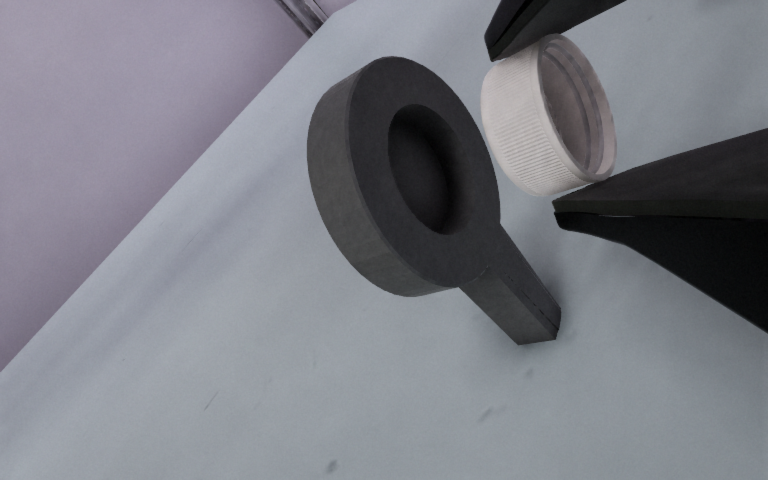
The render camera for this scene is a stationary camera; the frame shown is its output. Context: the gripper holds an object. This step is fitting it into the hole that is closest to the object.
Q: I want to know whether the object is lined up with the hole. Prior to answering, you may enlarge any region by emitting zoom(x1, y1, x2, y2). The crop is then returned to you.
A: zoom(300, 0, 650, 350)
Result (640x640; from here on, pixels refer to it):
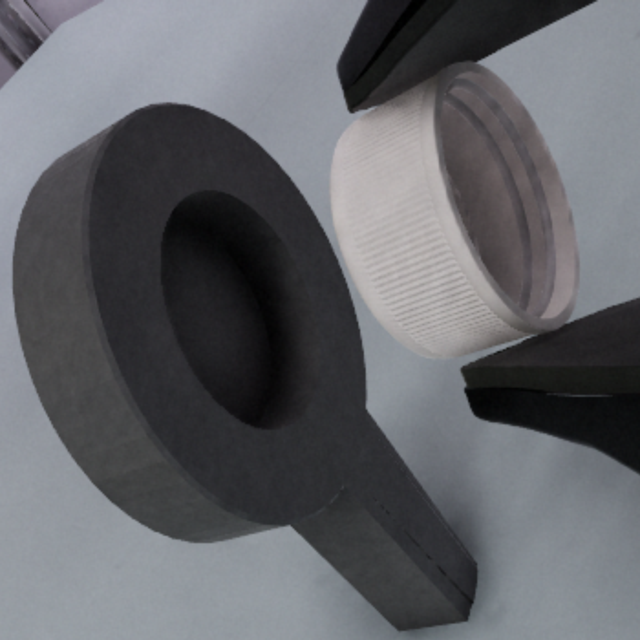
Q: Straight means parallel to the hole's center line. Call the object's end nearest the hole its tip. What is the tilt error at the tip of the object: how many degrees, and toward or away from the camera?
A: 3° away from the camera
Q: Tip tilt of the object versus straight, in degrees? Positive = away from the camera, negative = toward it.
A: +3°
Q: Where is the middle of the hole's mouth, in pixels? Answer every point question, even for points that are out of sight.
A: (246, 308)
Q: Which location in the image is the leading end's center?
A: (401, 241)
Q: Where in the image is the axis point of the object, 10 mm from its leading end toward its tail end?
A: (479, 208)
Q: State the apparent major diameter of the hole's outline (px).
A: 251 px
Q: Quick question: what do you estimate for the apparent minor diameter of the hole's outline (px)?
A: 139 px
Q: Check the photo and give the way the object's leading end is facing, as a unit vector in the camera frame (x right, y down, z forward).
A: [-0.69, 0.23, 0.68]
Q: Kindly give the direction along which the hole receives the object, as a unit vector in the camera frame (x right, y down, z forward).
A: [-0.72, 0.24, 0.65]
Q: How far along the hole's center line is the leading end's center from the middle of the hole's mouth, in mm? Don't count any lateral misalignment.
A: 23.2 mm
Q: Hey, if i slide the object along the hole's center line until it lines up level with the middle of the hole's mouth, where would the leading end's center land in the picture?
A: (244, 306)
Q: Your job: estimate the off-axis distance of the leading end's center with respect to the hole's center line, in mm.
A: 0.4 mm
